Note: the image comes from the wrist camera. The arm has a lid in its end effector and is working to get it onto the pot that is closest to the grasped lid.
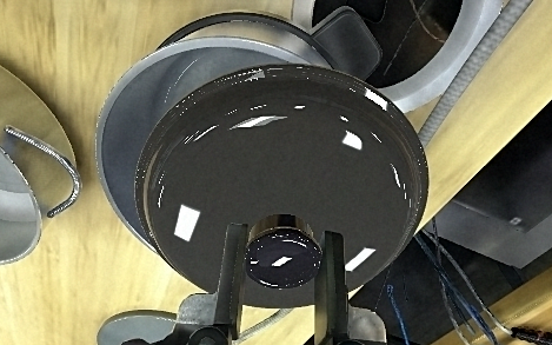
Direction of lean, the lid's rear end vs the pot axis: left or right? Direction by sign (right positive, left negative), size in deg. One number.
3.6

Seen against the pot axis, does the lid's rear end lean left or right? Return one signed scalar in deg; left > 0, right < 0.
-3.6

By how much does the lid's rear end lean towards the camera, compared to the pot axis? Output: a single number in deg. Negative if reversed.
0.5
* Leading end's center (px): (279, 217)
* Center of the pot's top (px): (234, 194)
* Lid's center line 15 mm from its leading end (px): (281, 240)
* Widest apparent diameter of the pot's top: 289 px
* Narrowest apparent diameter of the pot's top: 241 px
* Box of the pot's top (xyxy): [95, 37, 376, 283]
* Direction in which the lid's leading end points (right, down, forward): [0.01, -0.66, 0.75]
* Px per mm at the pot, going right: 2.2
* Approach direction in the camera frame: [0.07, -0.66, 0.75]
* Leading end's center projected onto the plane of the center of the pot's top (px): (280, 203)
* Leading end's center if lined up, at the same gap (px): (231, 207)
